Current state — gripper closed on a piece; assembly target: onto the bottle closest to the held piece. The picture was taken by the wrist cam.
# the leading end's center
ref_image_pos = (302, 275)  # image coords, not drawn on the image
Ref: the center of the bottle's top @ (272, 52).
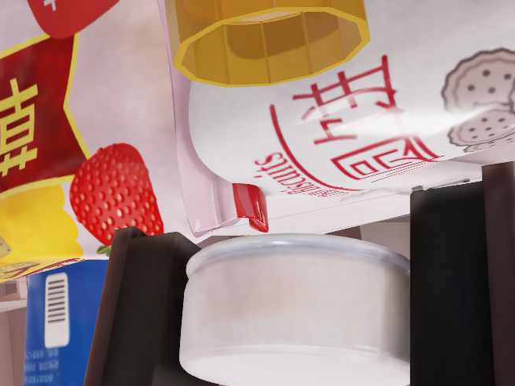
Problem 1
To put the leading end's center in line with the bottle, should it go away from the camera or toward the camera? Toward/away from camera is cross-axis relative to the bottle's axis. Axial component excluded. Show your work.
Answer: Leading end at (302, 275), bottle at (272, 52)
Gap along the axis ≈ 37.0 mm
Pushed straight on, it lands at (271, 66)
Its miss has a component of 13.8 px away from the camera
Scale that way ≈ 2.14 px/mm
Offset = 13.8 / 2.14 = 6.4 mm
Final answer: Toward
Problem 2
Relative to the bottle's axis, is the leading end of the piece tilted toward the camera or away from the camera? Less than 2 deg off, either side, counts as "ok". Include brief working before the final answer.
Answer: If it were straight, the piece would be seen about 87° from end-on
It's seen about 72° from end-on
Its rear end leans 87 - 72 = 15° toward the camera, so its leading end points away from the camera
Final answer: Away
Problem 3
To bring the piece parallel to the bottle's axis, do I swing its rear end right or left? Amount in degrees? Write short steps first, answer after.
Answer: Leading end at (302, 275)
10 mm back along its center line: (300, 333)
If it were straight, that would be at (310, 334)
The difference has a component of 10.2 px left
At about 6.05 px/mm, that's 10.2 / 6.05 = 1.7 mm
Its rear end leans asin(1.7 / 10) = 10° that way, so its leading end points right
Final answer: 10 deg right
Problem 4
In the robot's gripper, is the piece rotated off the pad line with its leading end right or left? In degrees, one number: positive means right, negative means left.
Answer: 0
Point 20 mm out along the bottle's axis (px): (289, 169)
